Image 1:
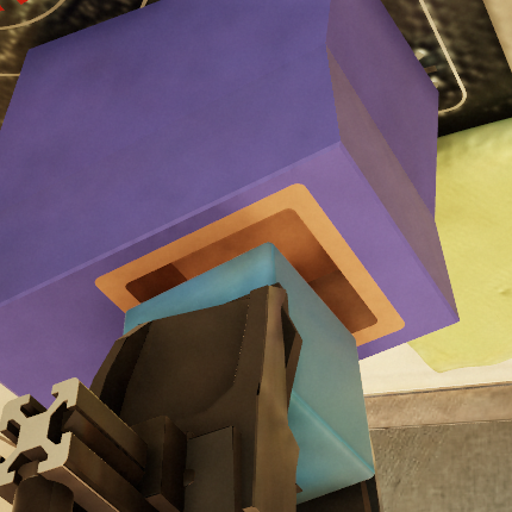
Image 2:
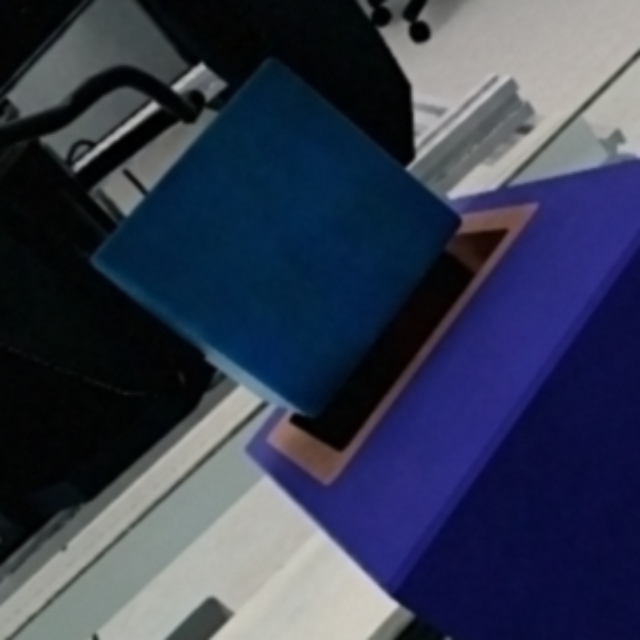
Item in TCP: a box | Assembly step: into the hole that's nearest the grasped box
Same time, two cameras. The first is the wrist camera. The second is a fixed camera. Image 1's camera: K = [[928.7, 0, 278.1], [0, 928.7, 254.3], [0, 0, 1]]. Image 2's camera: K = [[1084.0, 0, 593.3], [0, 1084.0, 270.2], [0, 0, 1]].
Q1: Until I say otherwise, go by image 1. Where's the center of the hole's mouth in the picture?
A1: (254, 304)
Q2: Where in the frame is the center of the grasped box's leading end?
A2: (242, 323)
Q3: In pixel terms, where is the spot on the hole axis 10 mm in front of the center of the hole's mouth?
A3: (256, 346)
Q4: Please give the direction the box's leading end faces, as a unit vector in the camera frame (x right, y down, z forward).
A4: [-0.04, -0.69, 0.72]
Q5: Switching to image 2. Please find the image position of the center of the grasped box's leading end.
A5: (361, 316)
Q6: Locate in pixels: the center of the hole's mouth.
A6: (391, 331)
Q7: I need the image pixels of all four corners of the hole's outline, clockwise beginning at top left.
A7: (429, 237), (512, 226), (340, 455), (287, 420)
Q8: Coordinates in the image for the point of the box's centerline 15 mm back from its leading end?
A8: (267, 243)
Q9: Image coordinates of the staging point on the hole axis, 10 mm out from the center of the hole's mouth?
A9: (332, 284)
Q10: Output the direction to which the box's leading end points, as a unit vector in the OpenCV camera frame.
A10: [0.71, 0.62, 0.34]
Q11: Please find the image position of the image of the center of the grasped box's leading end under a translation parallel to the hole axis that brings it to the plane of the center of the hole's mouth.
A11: (389, 339)
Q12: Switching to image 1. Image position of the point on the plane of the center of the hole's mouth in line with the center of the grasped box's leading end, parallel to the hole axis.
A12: (242, 304)
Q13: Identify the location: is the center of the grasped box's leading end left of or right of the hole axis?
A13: left
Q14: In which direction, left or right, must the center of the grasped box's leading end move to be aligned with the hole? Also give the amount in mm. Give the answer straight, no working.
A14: 2 mm right
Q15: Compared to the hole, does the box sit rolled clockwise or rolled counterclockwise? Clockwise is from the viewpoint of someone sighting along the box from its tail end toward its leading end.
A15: counterclockwise
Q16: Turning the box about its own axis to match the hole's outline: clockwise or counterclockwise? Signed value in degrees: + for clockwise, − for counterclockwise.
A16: 2
